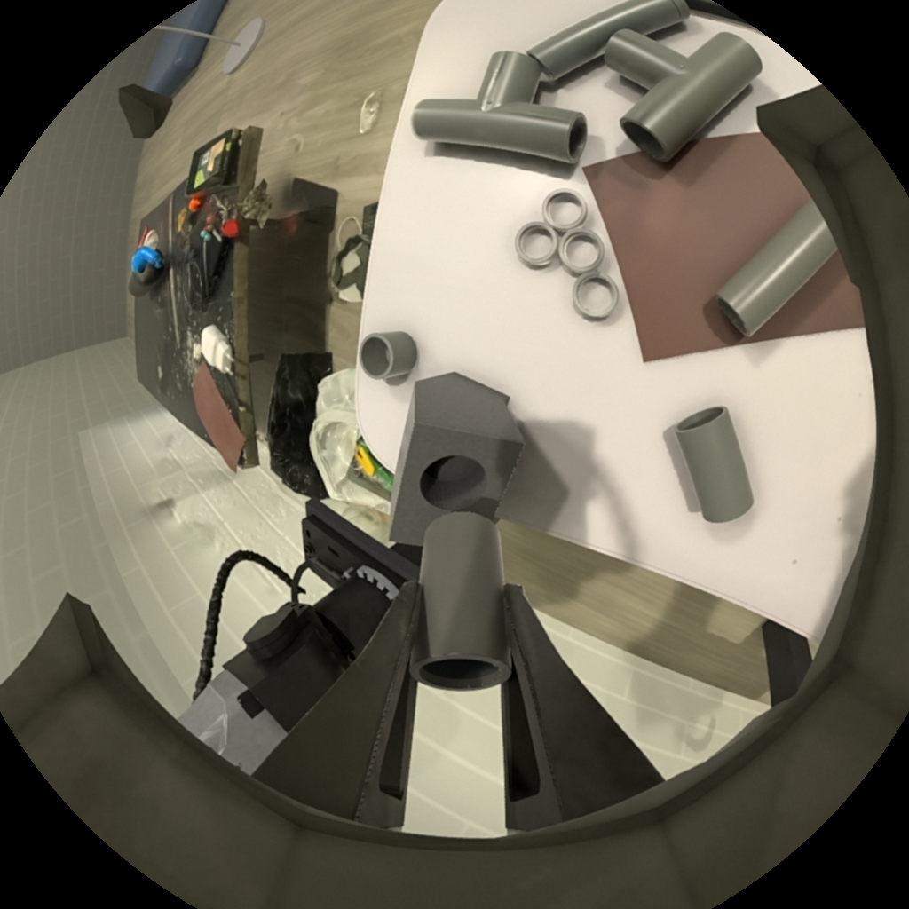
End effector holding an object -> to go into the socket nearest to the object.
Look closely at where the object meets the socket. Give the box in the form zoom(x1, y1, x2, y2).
zoom(210, 420, 600, 810)
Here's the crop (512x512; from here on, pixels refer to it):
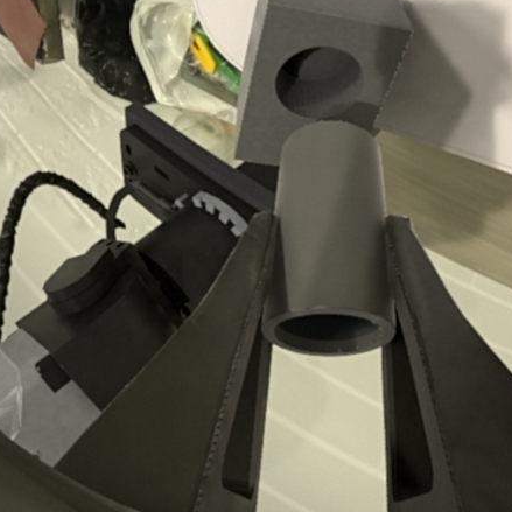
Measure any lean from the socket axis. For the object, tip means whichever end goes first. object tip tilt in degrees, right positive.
6.7
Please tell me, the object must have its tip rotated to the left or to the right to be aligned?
To the left.
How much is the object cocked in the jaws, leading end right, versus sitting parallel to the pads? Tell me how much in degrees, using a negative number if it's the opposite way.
-0.1
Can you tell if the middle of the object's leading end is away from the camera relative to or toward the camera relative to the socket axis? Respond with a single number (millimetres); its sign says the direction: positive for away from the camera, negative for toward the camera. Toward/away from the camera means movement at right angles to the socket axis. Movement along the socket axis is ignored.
1.8
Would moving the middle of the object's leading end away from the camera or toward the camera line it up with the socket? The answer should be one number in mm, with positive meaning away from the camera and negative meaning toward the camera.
-1.8
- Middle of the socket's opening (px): (319, 84)
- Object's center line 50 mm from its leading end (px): (328, 334)
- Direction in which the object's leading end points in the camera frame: [0.02, -0.54, 0.84]
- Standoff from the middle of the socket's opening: 29.3 mm
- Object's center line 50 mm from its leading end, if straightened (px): (359, 332)
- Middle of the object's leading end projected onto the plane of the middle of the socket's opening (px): (320, 89)
